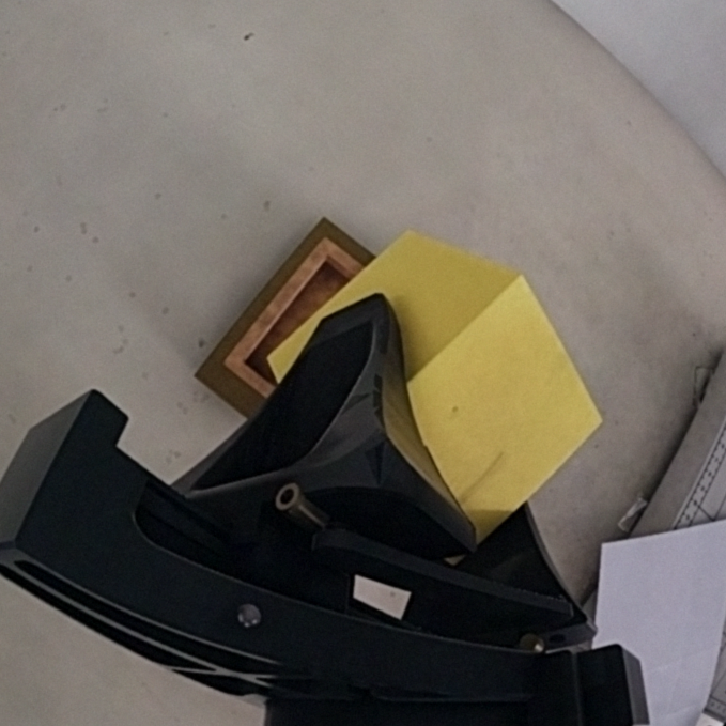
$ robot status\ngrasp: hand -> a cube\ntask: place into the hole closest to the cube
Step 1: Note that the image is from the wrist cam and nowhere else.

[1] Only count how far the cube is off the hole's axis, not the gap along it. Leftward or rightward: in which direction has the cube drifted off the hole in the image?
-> Rightward
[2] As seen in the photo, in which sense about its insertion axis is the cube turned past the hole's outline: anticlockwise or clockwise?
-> clockwise
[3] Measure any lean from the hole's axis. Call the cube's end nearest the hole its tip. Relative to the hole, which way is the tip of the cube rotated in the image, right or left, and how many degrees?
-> Left, 11.7 degrees
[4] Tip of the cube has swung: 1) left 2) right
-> 1
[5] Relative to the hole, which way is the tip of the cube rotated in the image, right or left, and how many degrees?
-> Left, 11.7 degrees
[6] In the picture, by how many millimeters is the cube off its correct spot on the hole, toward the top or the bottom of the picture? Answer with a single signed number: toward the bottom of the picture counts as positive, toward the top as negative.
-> +7.3 mm
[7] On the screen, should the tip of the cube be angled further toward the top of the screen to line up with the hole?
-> No
